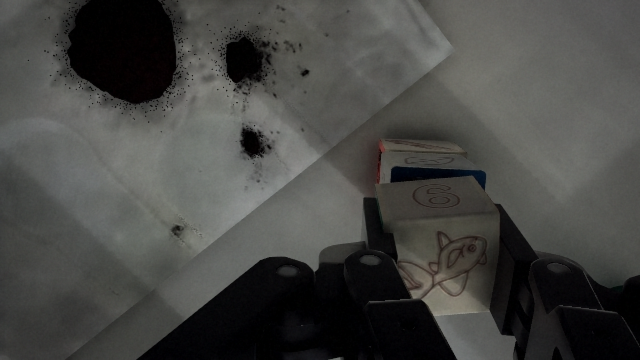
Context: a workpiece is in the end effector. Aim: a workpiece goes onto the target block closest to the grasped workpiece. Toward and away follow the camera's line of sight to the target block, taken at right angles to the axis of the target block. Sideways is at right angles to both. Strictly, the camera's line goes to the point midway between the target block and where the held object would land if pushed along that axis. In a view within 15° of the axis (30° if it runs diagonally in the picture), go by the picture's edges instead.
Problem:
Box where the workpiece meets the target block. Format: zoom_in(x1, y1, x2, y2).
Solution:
zoom_in(320, 100, 530, 310)
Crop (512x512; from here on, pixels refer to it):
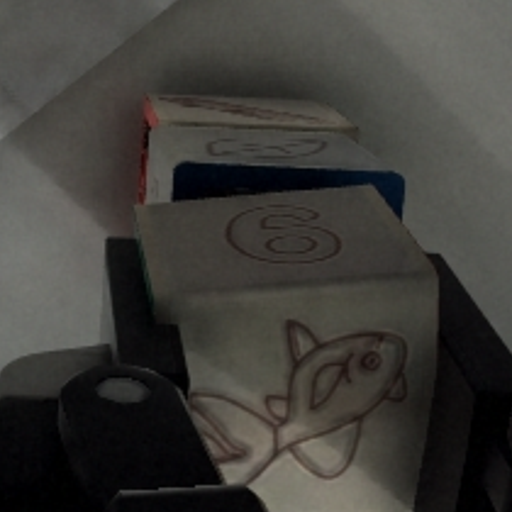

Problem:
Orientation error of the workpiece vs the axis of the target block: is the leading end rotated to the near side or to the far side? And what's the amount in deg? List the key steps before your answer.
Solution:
Leading end at [255, 300]
20 mm back along its center line: [283, 370]
If it were straight, that would be at [283, 351]
The difference has a component of 16.2 px to the far side
At about 8.25 px/mm, that's 16.2 / 8.25 = 2.0 mm
Its tail end leans asin(2.0 / 20) = 6° that way, so its leading end points to the near side
Final answer: 6 deg to the near side

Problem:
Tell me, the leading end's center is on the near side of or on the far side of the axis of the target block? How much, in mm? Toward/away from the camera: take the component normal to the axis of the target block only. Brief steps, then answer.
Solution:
Leading end at [255, 300], target block at [281, 277]
Gap along the axis ≈ 1.8 mm
Pushed straight on, it lands at [252, 296]
Its miss has a component of 2.1 px to the far side
Scale that way ≈ 7.36 px/mm
Offset = 2.1 / 7.36 = 0.3 mm
Final answer: 0.3 mm to the far side

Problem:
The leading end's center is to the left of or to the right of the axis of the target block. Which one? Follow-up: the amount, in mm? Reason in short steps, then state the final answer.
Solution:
Leading end at [255, 300], target block at [281, 277]
Gap along the axis ≈ 1.8 mm
Pushed straight on, it lands at [252, 296]
Its miss has a component of 34.1 px left
Scale that way ≈ 7.76 px/mm
Offset = 34.1 / 7.76 = 4.4 mm
Final answer: 4.4 mm left

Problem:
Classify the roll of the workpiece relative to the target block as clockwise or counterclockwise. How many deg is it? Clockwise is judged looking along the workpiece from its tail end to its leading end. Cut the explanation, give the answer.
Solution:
8 deg counterclockwise

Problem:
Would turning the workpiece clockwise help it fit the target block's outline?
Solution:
Yes.

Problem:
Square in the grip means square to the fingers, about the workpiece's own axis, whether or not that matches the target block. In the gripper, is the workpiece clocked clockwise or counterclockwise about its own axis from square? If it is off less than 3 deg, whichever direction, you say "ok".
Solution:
counterclockwise

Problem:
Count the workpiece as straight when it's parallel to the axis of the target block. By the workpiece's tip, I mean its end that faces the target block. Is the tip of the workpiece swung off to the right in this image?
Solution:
Yes.

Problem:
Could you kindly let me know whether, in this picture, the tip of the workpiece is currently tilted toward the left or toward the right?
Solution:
The tip is tilted toward the right.

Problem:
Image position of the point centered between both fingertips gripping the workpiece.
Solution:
[261, 319]

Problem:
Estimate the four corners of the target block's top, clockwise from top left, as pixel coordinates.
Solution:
[173, 161], [409, 172], [385, 389], [158, 379]

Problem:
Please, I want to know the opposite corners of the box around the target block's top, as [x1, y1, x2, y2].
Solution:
[158, 161, 409, 389]

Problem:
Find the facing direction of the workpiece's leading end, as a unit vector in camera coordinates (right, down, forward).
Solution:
[0.01, -0.33, 0.94]

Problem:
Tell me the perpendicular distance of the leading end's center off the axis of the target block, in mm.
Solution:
4.4
